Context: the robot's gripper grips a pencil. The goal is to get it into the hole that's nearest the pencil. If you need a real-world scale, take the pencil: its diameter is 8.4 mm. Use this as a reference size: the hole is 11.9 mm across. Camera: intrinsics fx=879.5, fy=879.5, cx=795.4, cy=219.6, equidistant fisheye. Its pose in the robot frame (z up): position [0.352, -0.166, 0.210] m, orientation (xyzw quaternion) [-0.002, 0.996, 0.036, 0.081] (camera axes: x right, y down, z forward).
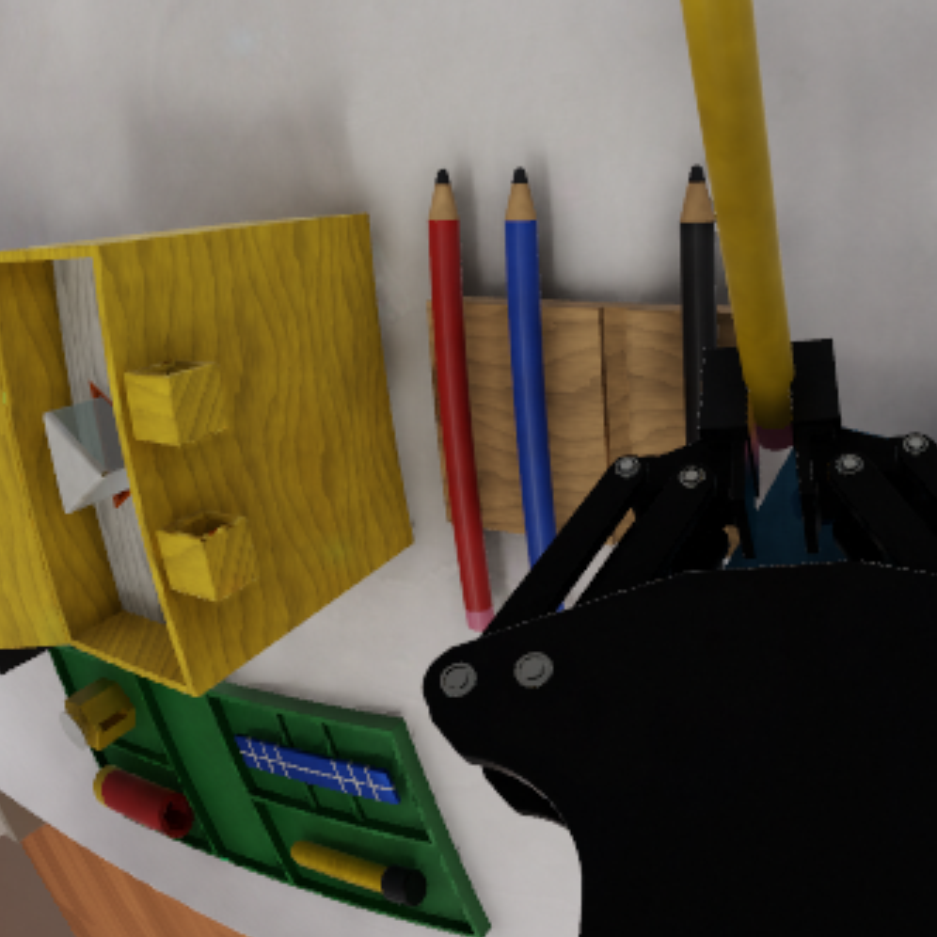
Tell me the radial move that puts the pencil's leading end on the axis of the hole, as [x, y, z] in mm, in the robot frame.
[-7.0, 0.8, 1.4]

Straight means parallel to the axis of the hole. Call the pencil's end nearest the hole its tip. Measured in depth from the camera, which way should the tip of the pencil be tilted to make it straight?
Toward the camera

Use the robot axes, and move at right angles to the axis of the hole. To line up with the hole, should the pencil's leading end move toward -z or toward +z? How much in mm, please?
+z, 1.4 mm

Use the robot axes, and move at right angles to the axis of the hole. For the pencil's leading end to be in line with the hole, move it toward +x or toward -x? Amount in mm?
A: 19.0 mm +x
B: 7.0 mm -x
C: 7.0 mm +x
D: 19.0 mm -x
B

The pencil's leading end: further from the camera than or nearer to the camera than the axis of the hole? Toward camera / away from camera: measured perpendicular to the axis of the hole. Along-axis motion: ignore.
Further

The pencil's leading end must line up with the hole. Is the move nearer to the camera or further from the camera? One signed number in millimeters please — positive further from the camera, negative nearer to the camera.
-3.2
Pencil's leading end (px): (777, 433)
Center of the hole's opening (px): (821, 501)
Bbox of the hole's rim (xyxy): [790, 477, 852, 525]
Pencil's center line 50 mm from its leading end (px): (747, 224)
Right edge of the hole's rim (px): (852, 497)
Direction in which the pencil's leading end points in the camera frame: [0.07, 0.75, 0.65]
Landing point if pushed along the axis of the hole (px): (786, 492)
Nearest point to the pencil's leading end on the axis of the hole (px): (815, 442)
